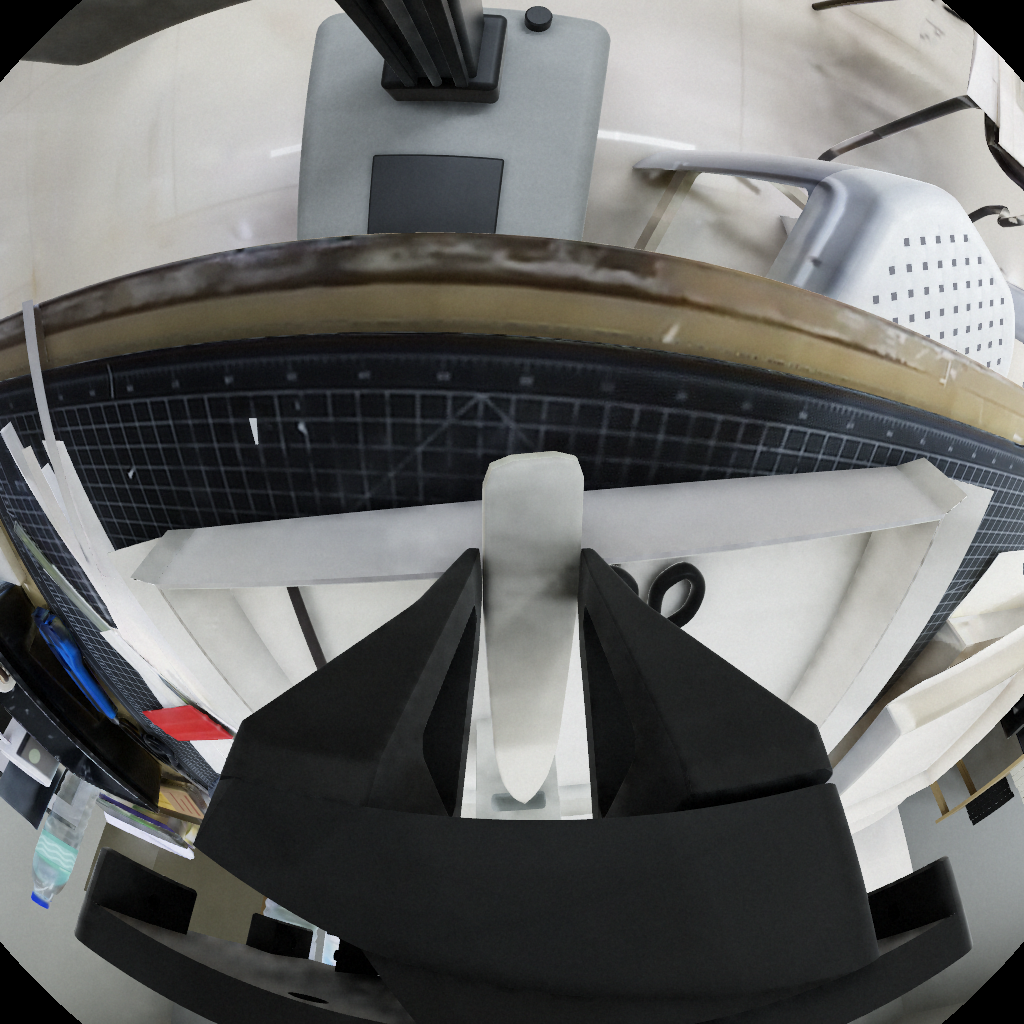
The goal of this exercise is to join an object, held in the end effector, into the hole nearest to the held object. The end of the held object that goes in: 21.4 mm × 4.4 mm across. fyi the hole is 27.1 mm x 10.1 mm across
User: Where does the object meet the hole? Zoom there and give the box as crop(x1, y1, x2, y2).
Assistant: crop(470, 720, 610, 860)
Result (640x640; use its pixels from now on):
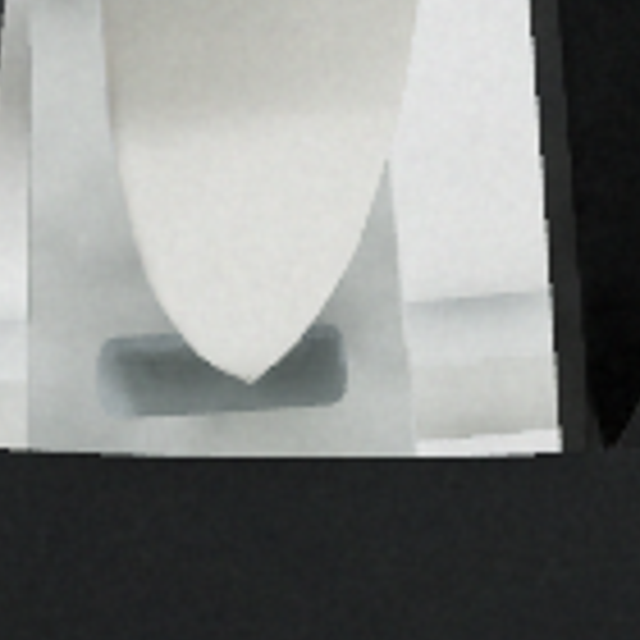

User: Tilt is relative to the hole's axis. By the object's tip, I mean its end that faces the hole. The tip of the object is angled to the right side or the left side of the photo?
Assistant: It is angled to the left side.

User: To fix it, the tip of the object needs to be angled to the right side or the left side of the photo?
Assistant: It needs to be angled to the right side.

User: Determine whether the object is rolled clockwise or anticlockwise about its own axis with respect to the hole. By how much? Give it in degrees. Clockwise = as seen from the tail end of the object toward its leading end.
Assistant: Anticlockwise, 9°

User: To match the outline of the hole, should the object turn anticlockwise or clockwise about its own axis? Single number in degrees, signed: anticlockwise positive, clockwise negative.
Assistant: -9

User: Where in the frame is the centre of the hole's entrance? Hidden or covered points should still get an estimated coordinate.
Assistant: (221,371)

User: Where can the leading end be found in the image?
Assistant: (245,368)

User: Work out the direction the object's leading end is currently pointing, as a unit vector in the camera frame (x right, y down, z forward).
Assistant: [0.00, 0.83, 0.55]

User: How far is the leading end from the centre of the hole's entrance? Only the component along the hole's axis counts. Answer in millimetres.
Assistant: 0 mm

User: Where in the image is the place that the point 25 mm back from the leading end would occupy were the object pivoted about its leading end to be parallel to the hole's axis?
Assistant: (225,288)

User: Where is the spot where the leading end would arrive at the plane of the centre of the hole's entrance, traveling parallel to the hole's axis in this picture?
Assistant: (245,368)
